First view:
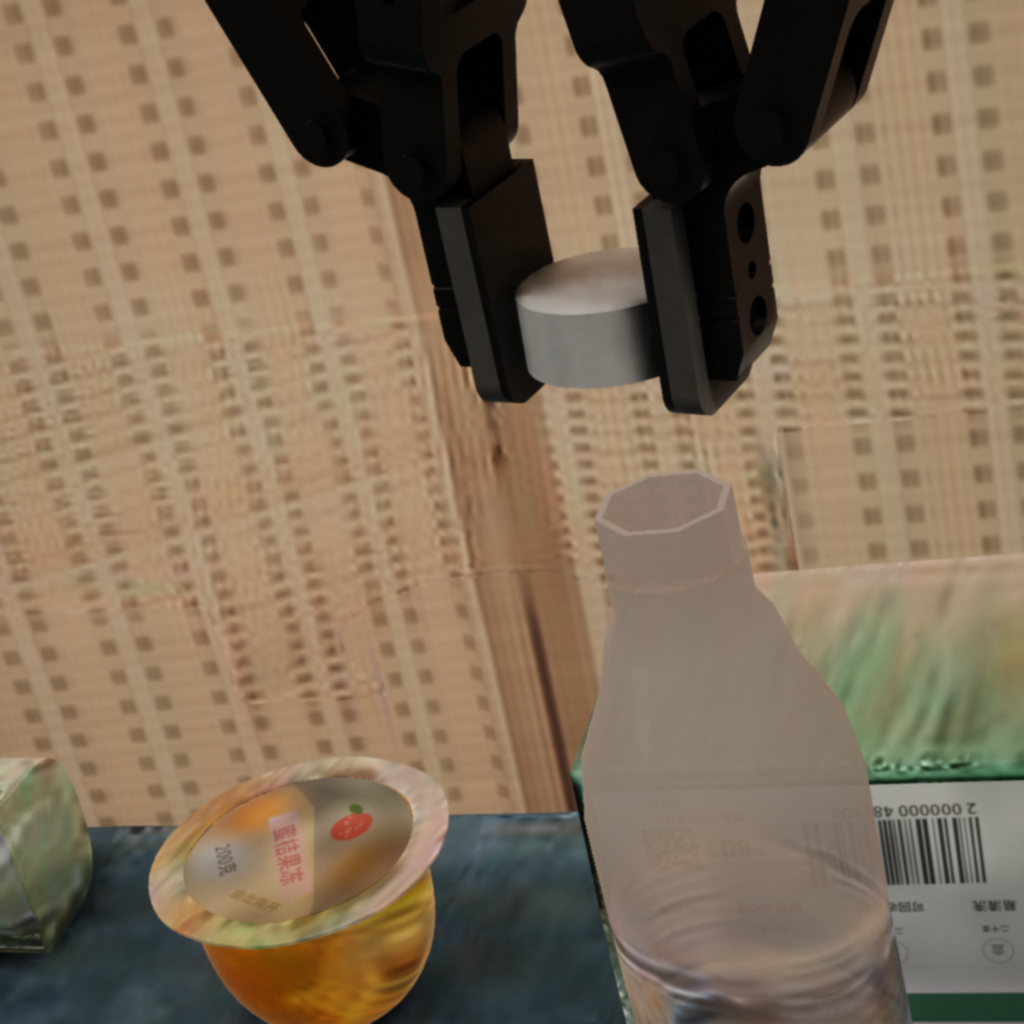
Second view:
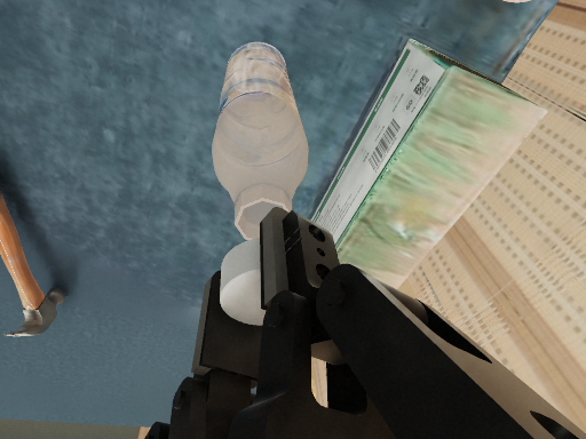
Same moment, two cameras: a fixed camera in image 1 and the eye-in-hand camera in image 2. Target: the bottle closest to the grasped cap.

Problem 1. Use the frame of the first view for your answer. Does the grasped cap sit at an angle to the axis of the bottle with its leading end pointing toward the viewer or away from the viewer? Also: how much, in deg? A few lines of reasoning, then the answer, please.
If it were straight, the grasped cap would be seen about 68° from end-on
It's seen about 69° from end-on
Its rear end leans 69 - 68 = 1° away from the viewer, so its leading end points toward the viewer
Answer: Toward, 1 deg
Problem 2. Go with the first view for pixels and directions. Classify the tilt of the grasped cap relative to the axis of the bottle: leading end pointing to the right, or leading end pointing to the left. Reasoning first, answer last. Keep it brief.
Leading end at (615, 353)
10 mm back along its center line: (606, 298)
If it were straight, that would be at (604, 299)
The difference has a component of 3.0 px to the right
At about 5.96 px/mm, that's 3.0 / 5.96 = 0.5 mm
Its rear end leans asin(0.5 / 10) = 3° that way, so its leading end points to the left
Answer: Left
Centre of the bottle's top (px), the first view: (662, 501)
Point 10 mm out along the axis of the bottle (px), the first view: (652, 451)
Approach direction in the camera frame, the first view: [0.21, 0.88, 0.43]
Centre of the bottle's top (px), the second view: (264, 222)
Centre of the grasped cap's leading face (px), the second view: (265, 268)
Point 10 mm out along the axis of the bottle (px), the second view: (264, 237)
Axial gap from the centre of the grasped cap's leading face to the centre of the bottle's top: 29.8 mm
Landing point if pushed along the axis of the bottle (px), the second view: (262, 217)
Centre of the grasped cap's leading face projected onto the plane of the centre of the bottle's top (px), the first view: (648, 507)
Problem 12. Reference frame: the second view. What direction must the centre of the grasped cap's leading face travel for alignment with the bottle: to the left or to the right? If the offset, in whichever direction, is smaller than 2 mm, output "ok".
ok
